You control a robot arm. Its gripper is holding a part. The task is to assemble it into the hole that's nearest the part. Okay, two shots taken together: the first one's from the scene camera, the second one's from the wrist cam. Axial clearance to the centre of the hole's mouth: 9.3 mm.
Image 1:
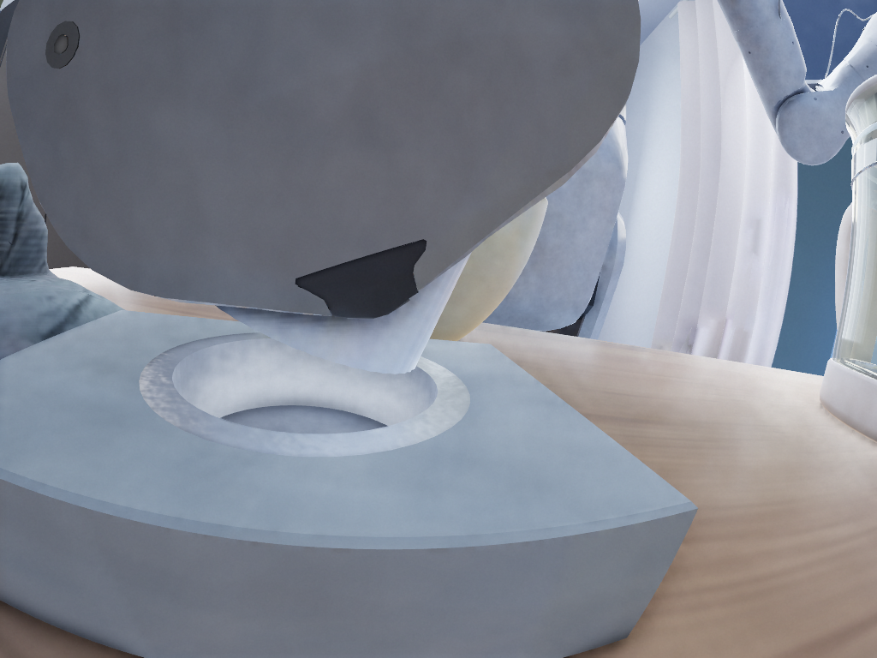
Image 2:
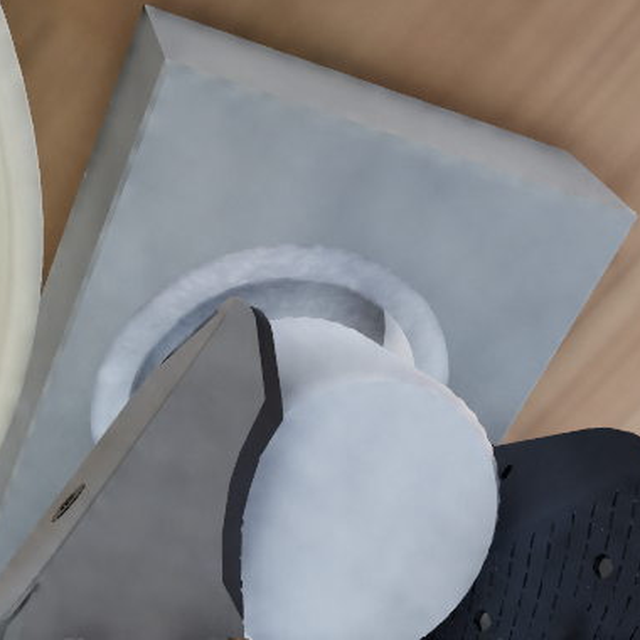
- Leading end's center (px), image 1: (303, 311)
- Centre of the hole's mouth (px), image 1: (305, 372)
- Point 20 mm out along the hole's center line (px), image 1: (316, 239)
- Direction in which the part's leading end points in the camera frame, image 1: [-0.44, 0.89, 0.11]
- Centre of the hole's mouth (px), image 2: (274, 405)
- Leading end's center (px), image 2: (287, 452)
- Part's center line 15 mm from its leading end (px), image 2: (330, 496)
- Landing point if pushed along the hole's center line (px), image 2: (272, 410)
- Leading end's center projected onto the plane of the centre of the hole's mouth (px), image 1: (300, 371)

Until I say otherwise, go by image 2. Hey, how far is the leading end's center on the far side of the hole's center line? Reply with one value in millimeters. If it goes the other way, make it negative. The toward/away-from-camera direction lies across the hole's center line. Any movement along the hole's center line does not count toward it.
0.7

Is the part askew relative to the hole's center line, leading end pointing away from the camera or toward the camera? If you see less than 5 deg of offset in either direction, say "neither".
Away

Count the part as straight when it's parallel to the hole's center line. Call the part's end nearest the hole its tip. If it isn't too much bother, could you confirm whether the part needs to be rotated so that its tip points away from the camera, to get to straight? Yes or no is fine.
No
